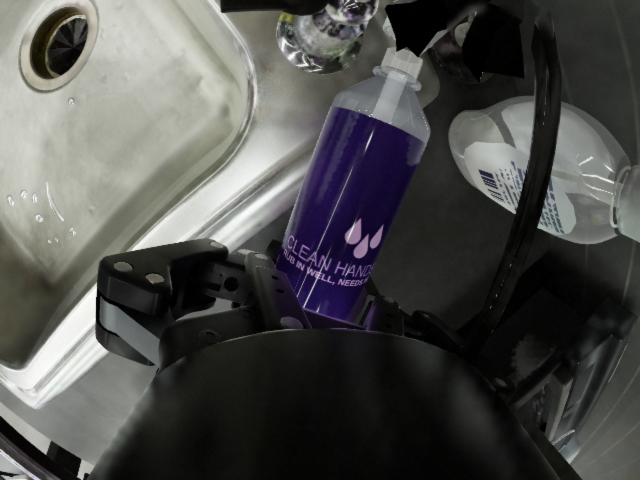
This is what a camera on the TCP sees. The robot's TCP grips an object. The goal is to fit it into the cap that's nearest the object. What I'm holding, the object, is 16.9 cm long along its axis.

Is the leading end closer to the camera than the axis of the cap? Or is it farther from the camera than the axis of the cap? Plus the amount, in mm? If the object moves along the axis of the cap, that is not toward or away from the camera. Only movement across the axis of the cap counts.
Farther, 1.9 mm
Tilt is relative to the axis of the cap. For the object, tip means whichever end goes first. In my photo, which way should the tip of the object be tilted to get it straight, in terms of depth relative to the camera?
Toward the camera
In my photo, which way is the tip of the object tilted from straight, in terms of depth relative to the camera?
Away from the camera
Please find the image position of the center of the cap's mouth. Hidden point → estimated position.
(407, 36)
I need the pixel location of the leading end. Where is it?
(405, 56)
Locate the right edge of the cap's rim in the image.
(427, 44)
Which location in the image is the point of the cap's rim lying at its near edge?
(410, 29)
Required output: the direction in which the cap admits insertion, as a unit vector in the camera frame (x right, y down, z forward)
[0.34, -0.87, -0.35]
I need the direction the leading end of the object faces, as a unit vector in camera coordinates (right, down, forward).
[0.35, -0.88, -0.32]
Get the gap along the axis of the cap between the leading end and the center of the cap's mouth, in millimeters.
9.5 mm
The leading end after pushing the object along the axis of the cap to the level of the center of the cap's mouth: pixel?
(411, 39)
